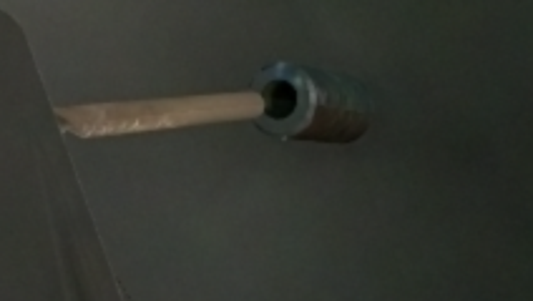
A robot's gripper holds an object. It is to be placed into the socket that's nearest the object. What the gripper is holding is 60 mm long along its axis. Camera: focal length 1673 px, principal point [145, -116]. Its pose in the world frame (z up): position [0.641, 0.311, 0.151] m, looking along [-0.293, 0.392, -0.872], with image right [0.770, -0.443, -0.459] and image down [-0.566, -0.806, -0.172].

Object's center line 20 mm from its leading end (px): [146, 115]
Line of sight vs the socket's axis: 23 degrees
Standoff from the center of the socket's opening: 0.8 mm
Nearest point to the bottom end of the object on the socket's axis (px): [275, 98]

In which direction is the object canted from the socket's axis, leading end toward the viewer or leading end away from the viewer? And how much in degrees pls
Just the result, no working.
1 degree away

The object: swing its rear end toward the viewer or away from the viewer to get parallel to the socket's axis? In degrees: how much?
1 degree away

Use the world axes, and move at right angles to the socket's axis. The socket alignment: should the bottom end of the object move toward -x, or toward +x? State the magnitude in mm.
2.0 mm +x
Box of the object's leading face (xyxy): [240, 91, 265, 118]
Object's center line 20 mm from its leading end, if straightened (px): [144, 89]

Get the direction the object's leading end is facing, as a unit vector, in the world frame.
[0.04, 0.09, -1.00]
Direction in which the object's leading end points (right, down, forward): [0.45, 0.08, 0.89]

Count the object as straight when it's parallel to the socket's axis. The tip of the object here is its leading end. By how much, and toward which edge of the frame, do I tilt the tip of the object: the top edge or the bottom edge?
5° toward the bottom edge

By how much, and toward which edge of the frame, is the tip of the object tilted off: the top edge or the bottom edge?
5° toward the top edge
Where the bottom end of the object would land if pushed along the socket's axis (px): [256, 105]
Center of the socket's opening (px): [278, 99]

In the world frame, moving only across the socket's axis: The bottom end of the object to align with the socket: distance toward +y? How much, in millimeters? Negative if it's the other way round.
-0.6

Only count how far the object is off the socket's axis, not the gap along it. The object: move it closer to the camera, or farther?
Closer

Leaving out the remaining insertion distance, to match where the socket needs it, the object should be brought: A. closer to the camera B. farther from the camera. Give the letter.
A

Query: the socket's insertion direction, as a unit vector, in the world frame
[0.00, 0.00, -1.00]
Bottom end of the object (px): [253, 104]
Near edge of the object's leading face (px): [265, 106]
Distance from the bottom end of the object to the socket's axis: 2.1 mm
